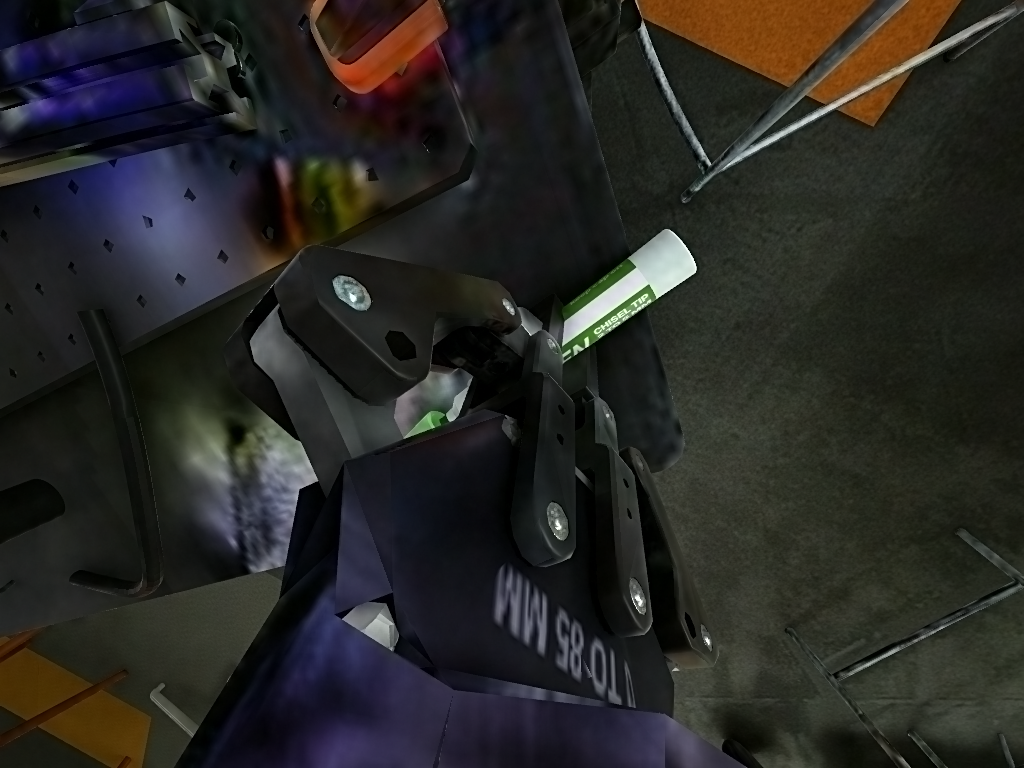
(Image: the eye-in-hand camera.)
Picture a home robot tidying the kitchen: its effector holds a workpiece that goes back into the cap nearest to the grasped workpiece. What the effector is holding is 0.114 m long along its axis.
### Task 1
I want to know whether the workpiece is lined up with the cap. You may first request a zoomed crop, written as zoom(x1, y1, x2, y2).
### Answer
zoom(390, 400, 490, 500)
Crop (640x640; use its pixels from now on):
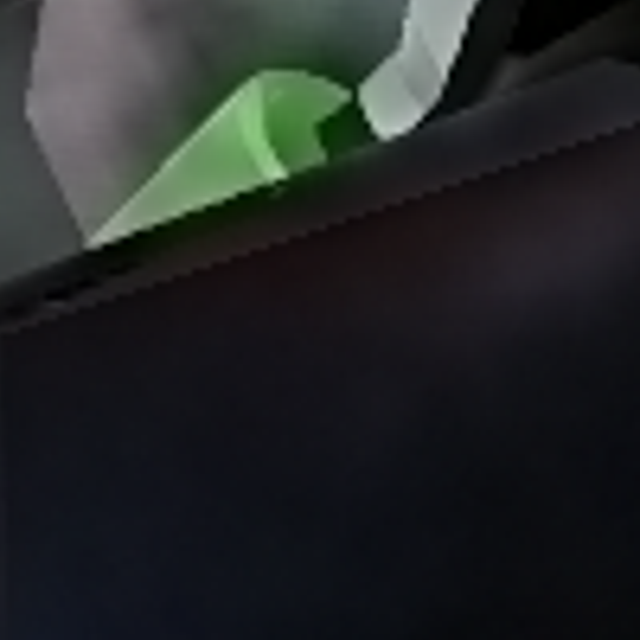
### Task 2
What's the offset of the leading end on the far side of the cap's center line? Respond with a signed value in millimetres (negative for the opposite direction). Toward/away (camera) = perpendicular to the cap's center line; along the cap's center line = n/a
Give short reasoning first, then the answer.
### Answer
Leading end at (338, 151), cap at (342, 159)
Gap along the axis ≈ 3.3 mm
Pushed straight in, it lands at (309, 181)
Its miss has a component of 38.1 px closer to the camera
Scale that way ≈ 7.54 px/mm
Offset = 38.1 / 7.54 = 5.1 mm
Final answer: -5.1
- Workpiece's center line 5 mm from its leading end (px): (392, 111)
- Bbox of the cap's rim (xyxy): [263, 87, 418, 234]
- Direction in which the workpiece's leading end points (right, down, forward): [-0.78, 0.56, 0.29]
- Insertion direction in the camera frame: [-0.67, 0.67, 0.32]
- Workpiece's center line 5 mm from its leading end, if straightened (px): (383, 103)
